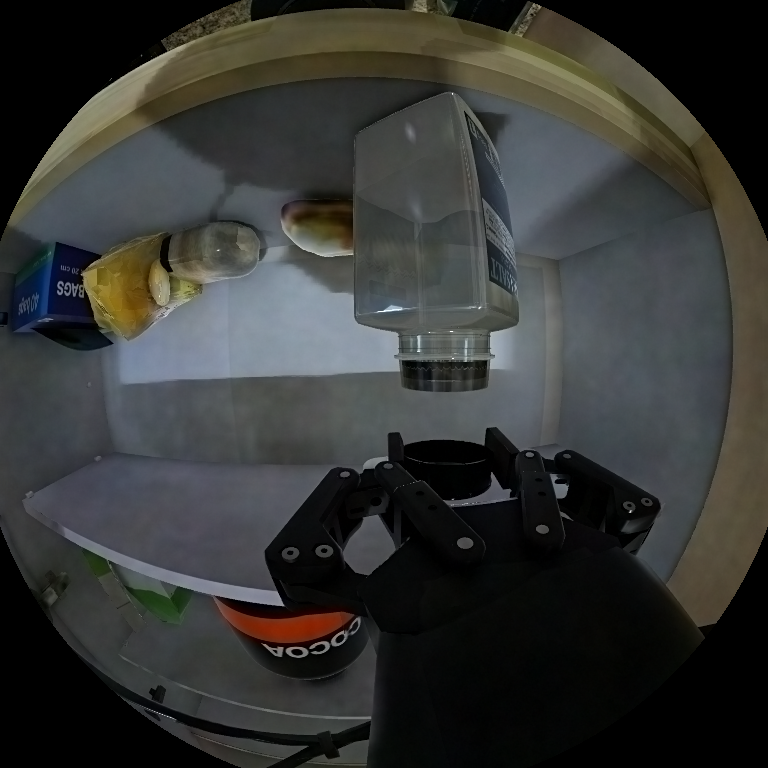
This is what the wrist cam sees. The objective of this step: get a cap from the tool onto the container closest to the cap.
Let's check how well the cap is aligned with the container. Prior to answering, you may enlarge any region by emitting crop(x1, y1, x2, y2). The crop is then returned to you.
crop(360, 350, 530, 520)
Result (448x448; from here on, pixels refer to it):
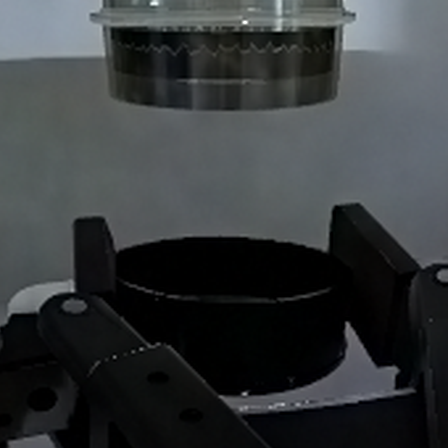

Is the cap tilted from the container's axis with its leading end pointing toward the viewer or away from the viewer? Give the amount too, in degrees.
Away, 6°

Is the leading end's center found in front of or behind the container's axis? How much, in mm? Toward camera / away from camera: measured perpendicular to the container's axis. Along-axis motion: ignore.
Can't tell exactly from this view: probably between 8.0 mm in front and 9.0 mm behind. A closer look or another angle would help.

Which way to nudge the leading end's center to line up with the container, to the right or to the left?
Left

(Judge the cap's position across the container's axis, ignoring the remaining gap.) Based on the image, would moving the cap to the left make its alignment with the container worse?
No
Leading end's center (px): [228, 264]
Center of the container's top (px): [223, 93]
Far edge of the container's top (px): [223, 79]
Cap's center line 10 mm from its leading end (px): [225, 307]
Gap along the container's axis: 36.7 mm
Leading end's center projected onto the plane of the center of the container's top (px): [232, 96]
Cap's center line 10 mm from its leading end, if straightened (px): [226, 306]
